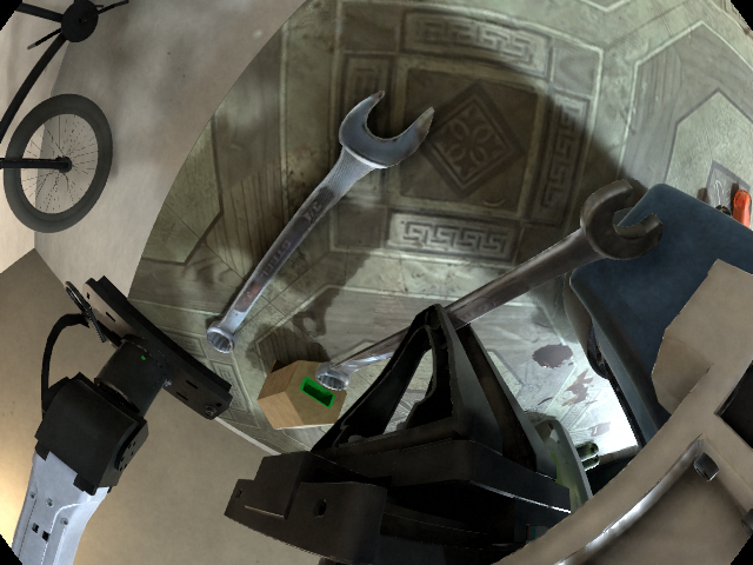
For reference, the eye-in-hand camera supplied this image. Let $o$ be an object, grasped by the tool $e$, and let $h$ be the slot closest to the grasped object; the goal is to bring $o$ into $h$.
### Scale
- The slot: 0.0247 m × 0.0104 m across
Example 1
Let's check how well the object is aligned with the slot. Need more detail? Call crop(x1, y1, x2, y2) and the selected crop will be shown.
crop(200, 290, 390, 480)
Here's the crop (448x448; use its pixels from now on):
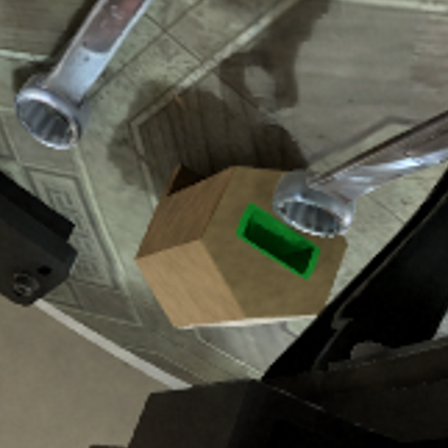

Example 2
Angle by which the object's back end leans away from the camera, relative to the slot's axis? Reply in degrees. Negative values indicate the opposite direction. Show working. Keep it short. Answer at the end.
Leading end at [293, 212]
50 mm back along its center line: [395, 169]
If it were straight, that would be at [405, 172]
The difference has a component of 8.3 px toward the camera
At about 2.88 px/mm, that's 8.3 / 2.88 = 2.9 mm
Its back end leans asin(2.9 / 50) = 3° that way, so its leading end points away from the camera
So: -3

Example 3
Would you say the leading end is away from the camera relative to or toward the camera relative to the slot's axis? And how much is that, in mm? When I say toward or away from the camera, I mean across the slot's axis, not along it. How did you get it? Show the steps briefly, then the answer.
Leading end at [293, 212], slot at [279, 242]
Gap along the axis ≈ 11.0 mm
Pushed straight in, it lands at [273, 218]
Its miss has a component of 2.0 px away from the camera
Scale that way ≈ 2.67 px/mm
Offset = 2.0 / 2.67 = 0.7 mm
So: away, 0.7 mm

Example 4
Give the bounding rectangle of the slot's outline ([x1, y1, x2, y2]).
[241, 207, 315, 275]

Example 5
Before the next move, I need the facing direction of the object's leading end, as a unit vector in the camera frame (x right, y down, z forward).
[-0.63, 0.44, 0.64]

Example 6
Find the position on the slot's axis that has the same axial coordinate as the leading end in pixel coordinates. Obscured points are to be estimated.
[299, 236]
